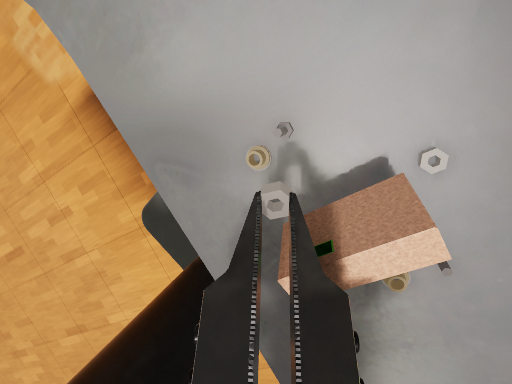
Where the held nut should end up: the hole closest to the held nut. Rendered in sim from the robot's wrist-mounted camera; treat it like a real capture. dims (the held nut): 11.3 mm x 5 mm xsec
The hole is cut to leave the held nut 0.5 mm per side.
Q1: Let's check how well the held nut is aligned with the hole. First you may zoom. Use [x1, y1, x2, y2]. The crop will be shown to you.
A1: [250, 130, 410, 290]
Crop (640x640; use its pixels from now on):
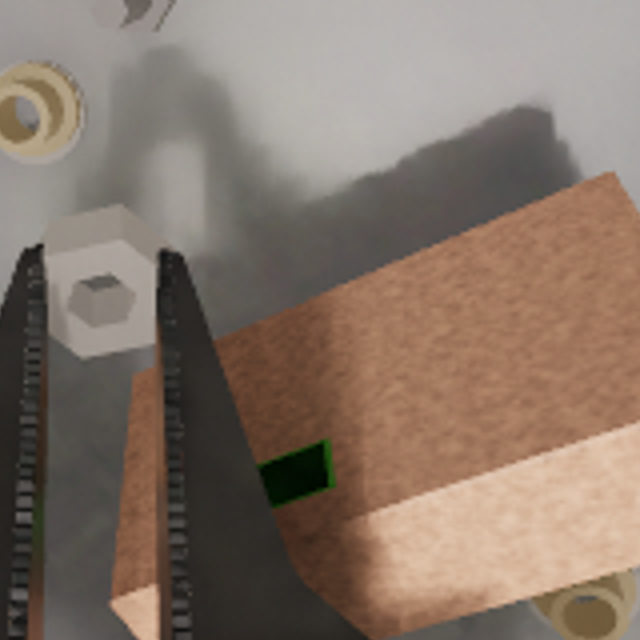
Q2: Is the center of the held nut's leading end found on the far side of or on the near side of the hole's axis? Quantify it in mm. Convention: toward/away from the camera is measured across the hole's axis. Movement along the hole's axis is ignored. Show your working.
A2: Leading end at (155, 324), hole at (267, 485)
Gap along the axis ≈ 23.3 mm
Pushed straight in, it lands at (283, 501)
Its miss has a component of 22.2 px to the near side
Scale that way ≈ 6.94 px/mm
Offset = 22.2 / 6.94 = 3.2 mm
Final answer: Near side, 3.2 mm
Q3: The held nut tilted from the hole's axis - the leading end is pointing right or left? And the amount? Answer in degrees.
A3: Right, 14°
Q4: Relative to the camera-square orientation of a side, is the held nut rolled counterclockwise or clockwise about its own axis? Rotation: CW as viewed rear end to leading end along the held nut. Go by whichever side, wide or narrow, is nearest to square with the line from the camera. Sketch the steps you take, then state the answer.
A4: Across its leading end, its midline runs from (133, 340) to (177, 307)
Square to the camera, that would run from (136, 348) to (173, 300)
So it's rolled about 29° clockwise
Final answer: Clockwise
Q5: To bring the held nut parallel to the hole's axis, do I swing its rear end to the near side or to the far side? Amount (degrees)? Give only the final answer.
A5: Far side, 1°
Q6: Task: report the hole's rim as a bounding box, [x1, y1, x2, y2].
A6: [210, 442, 328, 528]
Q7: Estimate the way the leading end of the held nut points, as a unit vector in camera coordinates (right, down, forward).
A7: [0.74, 0.57, 0.36]
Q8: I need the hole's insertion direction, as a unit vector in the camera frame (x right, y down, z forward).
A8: [0.56, 0.74, 0.38]
